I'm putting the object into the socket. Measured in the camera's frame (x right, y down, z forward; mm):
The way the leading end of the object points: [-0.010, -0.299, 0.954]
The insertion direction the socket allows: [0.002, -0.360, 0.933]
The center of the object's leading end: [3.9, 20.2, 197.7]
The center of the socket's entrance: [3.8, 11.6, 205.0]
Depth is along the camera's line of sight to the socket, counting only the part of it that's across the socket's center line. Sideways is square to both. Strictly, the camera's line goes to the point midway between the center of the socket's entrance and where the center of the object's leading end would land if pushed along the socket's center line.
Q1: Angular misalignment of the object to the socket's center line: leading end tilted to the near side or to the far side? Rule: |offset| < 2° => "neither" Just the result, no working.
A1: far side
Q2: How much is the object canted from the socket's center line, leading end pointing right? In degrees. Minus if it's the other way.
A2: -0.8
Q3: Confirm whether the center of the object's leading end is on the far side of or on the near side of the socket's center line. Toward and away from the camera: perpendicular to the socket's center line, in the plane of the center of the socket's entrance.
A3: far side
